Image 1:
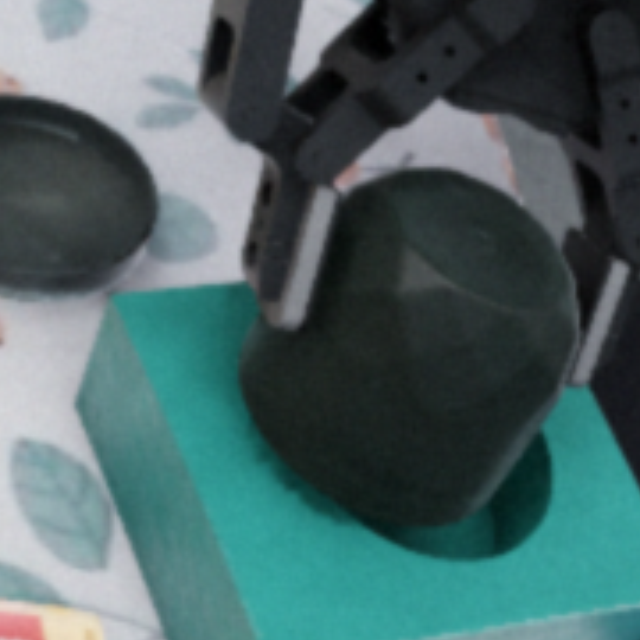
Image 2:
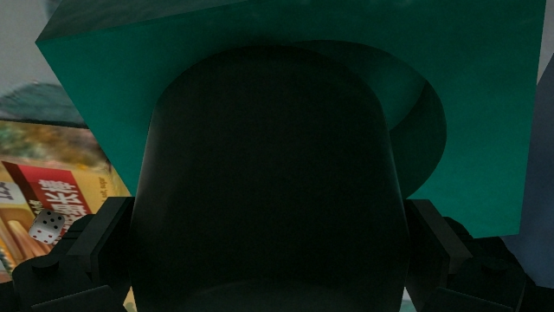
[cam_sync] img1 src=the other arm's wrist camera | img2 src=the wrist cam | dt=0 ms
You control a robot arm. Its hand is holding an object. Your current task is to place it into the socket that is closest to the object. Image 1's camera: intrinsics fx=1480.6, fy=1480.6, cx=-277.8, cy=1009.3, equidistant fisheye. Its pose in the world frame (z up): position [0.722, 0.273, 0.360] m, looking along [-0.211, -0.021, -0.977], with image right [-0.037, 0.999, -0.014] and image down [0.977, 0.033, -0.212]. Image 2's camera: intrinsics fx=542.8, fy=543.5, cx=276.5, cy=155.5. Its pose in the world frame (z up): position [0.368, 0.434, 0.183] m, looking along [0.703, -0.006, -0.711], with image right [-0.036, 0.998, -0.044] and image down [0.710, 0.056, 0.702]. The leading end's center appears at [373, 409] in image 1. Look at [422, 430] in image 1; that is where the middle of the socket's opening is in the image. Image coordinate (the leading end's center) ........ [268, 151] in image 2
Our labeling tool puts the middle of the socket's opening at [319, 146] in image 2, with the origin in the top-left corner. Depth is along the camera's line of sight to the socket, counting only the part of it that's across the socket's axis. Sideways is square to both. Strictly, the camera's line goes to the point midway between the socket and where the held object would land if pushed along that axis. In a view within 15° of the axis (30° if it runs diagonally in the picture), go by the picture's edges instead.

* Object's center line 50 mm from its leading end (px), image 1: [451, 284]
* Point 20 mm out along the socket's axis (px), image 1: [450, 389]
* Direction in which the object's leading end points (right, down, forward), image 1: [-0.05, 0.29, 0.96]
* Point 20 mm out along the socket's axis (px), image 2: [320, 192]
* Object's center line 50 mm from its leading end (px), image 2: [269, 279]
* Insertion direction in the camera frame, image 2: [0.04, -0.70, 0.71]
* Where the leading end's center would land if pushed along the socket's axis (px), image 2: [269, 141]
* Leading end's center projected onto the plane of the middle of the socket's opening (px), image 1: [366, 419]
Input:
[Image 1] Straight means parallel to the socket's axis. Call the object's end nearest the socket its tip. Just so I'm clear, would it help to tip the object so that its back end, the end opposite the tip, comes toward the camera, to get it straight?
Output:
Yes
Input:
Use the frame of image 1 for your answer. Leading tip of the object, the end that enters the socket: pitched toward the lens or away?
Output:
Toward the lens
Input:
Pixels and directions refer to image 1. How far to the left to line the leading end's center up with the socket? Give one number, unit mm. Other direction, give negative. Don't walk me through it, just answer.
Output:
-13.9
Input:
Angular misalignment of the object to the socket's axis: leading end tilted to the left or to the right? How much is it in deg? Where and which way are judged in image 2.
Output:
Left, 3.4°
